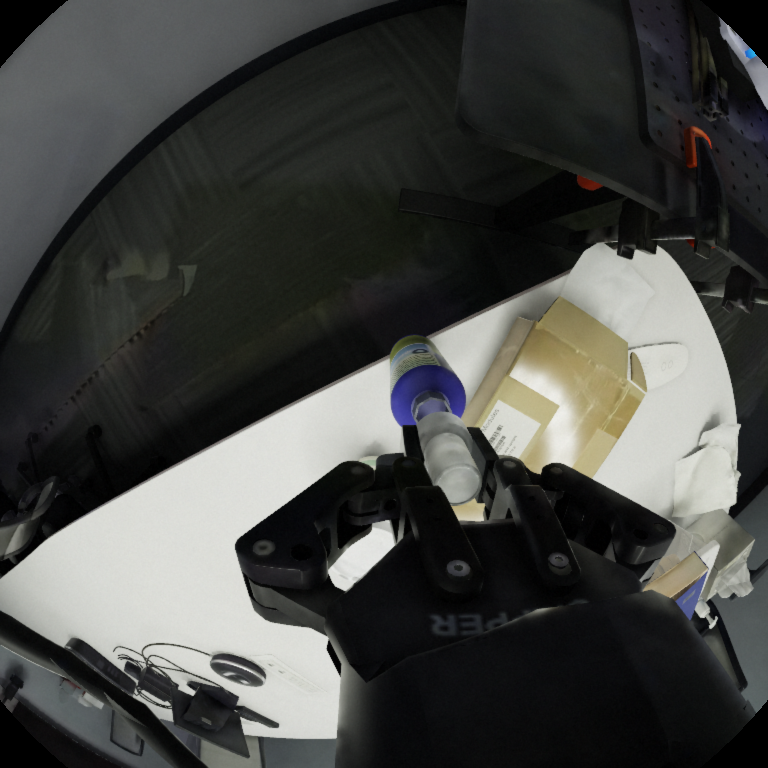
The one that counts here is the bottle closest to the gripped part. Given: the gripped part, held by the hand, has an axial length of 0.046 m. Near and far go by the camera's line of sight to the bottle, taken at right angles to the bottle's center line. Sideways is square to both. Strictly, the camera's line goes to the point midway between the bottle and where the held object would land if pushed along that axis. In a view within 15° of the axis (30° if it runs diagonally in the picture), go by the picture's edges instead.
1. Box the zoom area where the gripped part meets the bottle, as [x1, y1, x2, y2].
[360, 340, 520, 500]
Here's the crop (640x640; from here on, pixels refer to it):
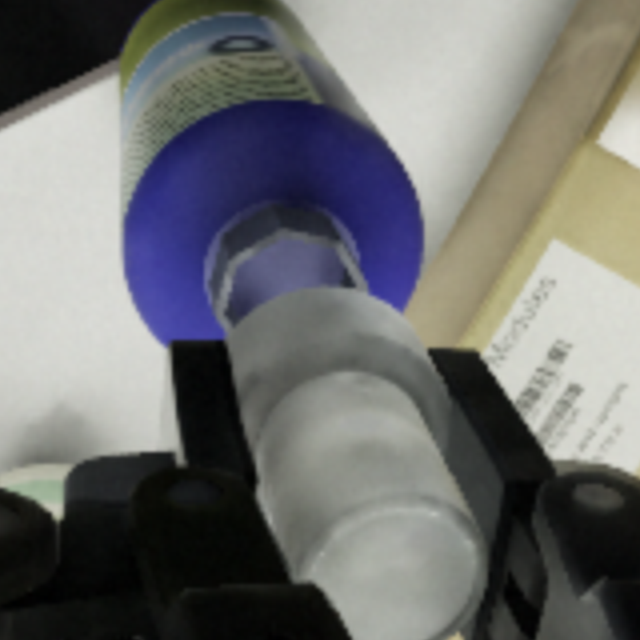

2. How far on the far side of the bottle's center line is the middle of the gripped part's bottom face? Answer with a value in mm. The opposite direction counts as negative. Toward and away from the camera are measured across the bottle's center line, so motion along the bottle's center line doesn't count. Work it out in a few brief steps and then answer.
Leading end at (318, 394), bottle at (292, 302)
Gap along the axis ≈ 35.3 mm
Pushed straight on, it lands at (283, 289)
Its miss has a component of 15.0 px towards the camera
Scale that way ≈ 6.15 px/mm
Offset = 15.0 / 6.15 = 2.4 mm
Answer: -2.4

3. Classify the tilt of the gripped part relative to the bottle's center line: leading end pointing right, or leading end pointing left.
Left

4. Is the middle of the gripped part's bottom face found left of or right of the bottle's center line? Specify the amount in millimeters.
Left, 0.6 mm

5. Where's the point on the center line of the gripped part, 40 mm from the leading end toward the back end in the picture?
(384, 554)

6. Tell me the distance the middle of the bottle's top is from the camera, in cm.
20.6 cm

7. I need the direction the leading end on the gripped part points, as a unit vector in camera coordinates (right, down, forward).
[-0.01, -0.25, 0.97]

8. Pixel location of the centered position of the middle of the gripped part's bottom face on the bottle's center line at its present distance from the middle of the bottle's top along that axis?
(328, 408)

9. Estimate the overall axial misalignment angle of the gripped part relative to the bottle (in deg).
3°
